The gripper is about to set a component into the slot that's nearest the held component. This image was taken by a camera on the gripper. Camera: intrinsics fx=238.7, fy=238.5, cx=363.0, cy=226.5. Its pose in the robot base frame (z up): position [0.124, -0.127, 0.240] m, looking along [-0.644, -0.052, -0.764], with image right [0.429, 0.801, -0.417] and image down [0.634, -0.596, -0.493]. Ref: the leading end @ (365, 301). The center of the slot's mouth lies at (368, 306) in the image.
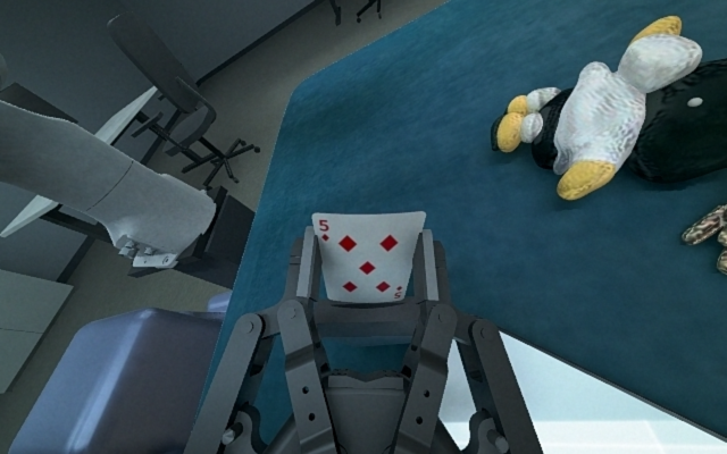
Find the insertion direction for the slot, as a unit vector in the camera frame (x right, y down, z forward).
[0.06, 0.69, 0.72]
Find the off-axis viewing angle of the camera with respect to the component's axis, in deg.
27°
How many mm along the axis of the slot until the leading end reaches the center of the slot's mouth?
3.3 mm
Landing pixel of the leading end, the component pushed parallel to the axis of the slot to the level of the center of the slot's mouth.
(366, 303)
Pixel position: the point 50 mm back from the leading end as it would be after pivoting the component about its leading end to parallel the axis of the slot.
(361, 260)
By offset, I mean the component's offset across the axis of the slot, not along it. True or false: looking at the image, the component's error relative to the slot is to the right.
False
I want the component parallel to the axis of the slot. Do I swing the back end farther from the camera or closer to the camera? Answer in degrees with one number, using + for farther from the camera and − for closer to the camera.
0
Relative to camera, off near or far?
Far
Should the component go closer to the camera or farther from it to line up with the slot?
Closer
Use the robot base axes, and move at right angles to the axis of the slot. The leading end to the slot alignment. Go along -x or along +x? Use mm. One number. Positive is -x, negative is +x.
-2.7
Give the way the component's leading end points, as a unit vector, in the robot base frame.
[-0.02, -0.47, -0.88]
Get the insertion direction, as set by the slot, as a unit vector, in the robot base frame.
[0.00, -0.40, -0.92]
